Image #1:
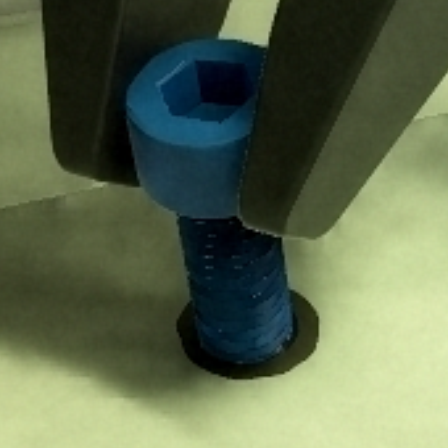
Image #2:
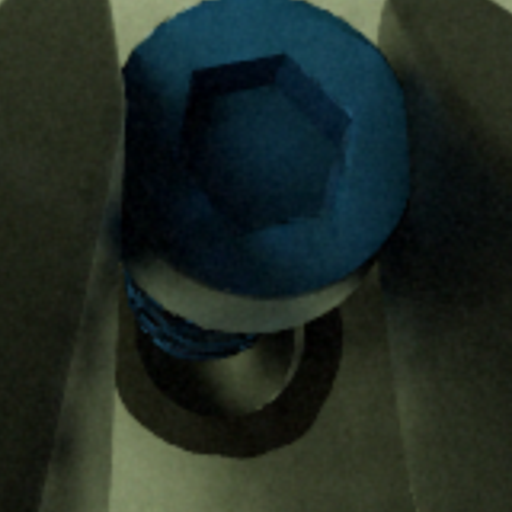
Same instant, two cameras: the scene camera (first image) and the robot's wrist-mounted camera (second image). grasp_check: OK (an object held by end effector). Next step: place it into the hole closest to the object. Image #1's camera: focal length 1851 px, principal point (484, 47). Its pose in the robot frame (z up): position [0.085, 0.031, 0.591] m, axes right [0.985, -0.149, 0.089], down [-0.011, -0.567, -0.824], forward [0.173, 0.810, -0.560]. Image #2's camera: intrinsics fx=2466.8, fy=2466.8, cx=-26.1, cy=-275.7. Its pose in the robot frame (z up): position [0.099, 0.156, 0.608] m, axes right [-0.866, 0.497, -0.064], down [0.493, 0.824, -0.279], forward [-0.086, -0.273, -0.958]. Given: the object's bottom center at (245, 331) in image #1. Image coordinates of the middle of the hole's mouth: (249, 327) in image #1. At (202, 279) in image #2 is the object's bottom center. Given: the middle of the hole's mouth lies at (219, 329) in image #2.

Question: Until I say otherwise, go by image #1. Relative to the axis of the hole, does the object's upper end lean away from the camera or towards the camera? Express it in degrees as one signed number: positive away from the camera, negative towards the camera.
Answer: -5

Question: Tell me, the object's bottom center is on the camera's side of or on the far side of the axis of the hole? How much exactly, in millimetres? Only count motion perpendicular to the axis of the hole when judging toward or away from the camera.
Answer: Camera's side, 2.6 mm

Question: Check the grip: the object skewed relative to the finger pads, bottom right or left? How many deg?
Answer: 0 deg

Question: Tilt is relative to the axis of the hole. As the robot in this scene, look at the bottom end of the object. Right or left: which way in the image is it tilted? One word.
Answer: right
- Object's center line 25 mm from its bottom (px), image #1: (212, 119)
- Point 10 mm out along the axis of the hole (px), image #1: (251, 241)
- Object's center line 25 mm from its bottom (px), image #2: (254, 158)
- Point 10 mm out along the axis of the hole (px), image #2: (226, 320)
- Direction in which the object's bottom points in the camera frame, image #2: [0.00, 0.41, 0.91]
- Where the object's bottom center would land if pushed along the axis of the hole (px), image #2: (201, 281)
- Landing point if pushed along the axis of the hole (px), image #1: (245, 347)
